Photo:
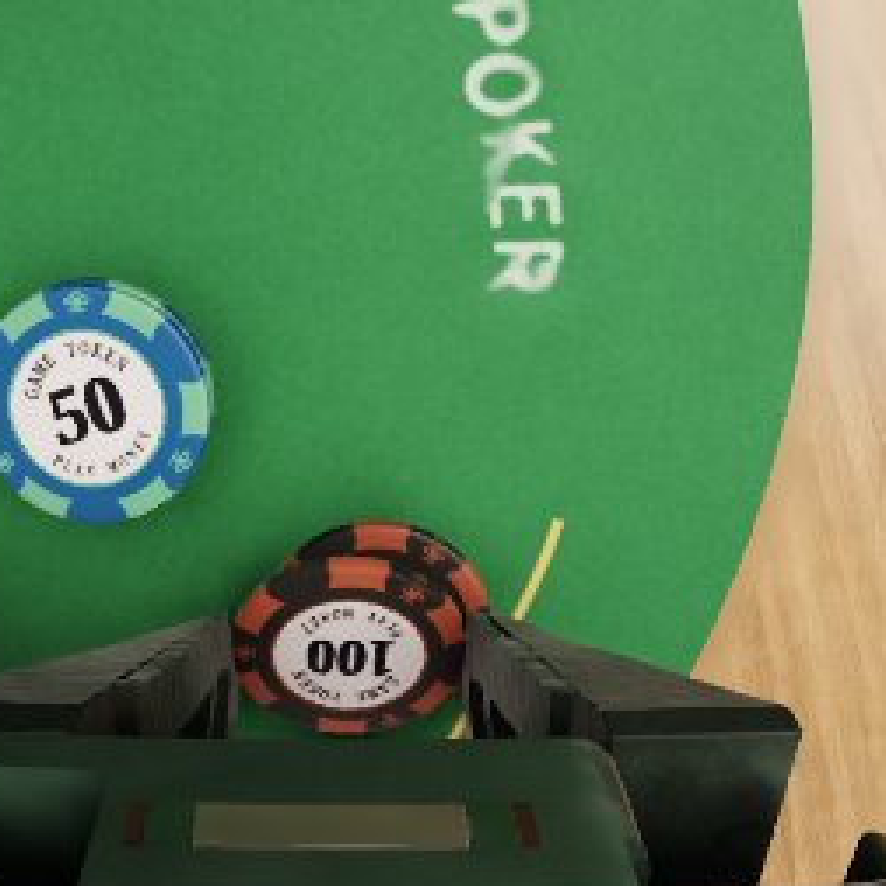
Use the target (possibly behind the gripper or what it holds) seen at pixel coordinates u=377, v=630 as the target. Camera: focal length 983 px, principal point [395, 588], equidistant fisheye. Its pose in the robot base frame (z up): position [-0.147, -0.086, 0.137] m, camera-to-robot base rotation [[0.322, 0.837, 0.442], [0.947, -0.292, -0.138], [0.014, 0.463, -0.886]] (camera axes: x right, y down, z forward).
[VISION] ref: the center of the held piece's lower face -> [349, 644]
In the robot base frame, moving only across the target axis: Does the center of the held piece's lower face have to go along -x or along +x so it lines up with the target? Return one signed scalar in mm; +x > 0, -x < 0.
1.8
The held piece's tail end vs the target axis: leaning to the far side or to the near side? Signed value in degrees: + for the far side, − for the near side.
14
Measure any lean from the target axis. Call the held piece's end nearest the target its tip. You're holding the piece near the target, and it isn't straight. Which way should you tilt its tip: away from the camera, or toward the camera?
away
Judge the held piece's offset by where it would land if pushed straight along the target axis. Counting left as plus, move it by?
-4.7 mm
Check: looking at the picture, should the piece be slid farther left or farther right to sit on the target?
Farther right
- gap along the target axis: 5.2 mm
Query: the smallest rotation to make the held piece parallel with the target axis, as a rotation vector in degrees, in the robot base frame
[-4, -13, 0]
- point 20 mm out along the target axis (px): [376, 694]
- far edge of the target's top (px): [373, 724]
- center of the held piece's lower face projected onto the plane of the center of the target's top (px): [350, 629]
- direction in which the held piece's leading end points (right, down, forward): [-0.03, -0.66, 0.75]
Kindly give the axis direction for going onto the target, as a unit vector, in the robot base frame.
[0.00, 0.00, -1.00]
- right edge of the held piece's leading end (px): [466, 645]
